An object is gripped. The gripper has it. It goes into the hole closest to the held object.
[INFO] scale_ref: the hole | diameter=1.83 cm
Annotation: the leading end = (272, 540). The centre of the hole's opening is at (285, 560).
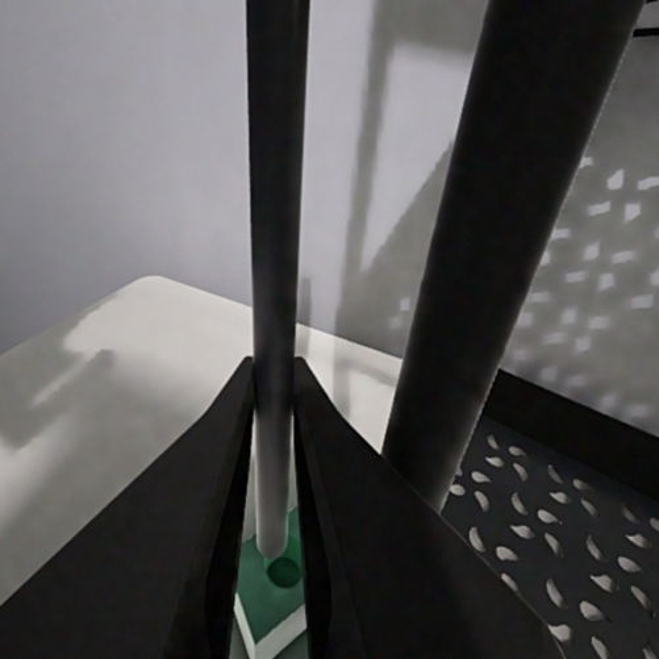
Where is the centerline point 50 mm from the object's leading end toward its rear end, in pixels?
(272, 460)

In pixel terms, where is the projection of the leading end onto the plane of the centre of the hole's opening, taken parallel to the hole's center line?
(271, 564)

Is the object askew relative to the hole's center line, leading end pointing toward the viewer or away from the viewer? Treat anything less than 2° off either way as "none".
none

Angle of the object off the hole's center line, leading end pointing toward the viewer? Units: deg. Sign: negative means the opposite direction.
+1.4

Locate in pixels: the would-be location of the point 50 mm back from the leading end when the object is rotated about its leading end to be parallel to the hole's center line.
(274, 464)

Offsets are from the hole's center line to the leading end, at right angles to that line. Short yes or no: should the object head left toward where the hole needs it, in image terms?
No

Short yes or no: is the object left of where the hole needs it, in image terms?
Yes

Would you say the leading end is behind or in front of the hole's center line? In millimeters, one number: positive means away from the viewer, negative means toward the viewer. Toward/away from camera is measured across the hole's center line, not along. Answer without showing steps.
-1.9

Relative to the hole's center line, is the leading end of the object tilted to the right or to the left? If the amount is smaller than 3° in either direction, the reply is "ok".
ok

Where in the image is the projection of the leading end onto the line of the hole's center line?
(286, 535)
